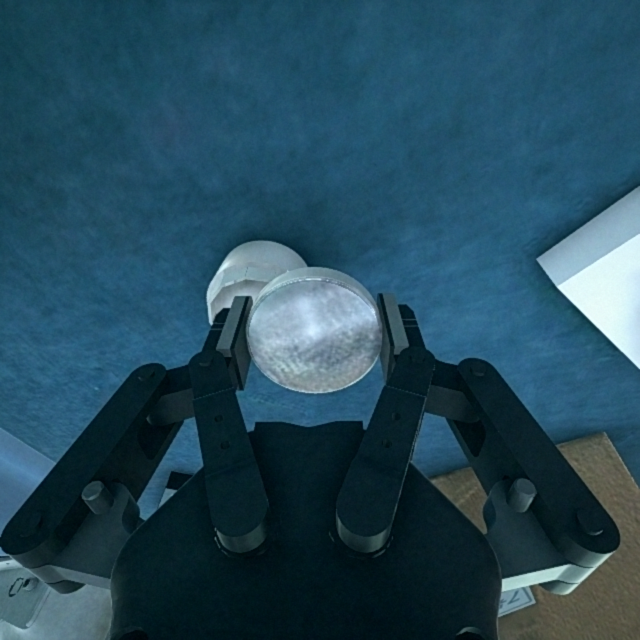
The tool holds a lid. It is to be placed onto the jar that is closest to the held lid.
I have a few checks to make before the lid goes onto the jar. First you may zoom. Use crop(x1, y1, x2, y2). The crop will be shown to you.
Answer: crop(110, 140, 460, 490)
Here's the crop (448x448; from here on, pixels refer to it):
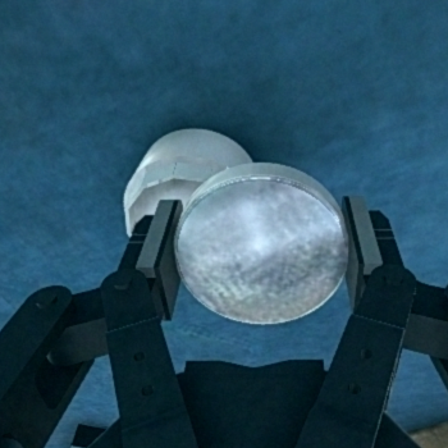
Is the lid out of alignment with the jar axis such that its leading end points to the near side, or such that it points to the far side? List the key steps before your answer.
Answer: If it were straight, the lid would be seen about 43° from end-on
It's seen about 31° from end-on
Its tail end leans 43 - 31 = 12° to the near side, so its leading end points to the far side
Final answer: far side
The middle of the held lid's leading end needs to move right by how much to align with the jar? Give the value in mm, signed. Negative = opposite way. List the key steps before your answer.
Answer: Leading end at (262, 239), jar at (189, 228)
Gap along the axis ≈ 18.0 mm
Pushed straight on, it lands at (263, 205)
Its miss has a component of 70.5 px right
Scale that way ≈ 2.67 px/mm
Offset = 70.5 / 2.67 = 26.4 mm
Final answer: -26.4
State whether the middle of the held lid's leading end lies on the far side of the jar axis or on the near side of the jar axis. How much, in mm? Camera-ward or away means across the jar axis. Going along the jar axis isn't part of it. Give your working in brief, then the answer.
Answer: Leading end at (262, 239), jar at (189, 228)
Gap along the axis ≈ 18.0 mm
Pushed straight on, it lands at (263, 205)
Its miss has a component of 32.4 px to the near side
Scale that way ≈ 2.0 px/mm
Offset = 32.4 / 2.0 = 16.2 mm
Final answer: 16.2 mm to the near side
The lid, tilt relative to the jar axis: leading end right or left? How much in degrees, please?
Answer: 2° right
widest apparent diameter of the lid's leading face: 166 px
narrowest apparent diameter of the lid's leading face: 143 px
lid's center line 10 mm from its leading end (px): (261, 255)
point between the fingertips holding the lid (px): (262, 224)
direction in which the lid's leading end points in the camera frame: [0.02, -0.50, 0.87]
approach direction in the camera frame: [0.02, -0.67, 0.74]
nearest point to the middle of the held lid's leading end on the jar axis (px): (182, 262)
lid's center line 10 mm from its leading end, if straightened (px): (261, 260)
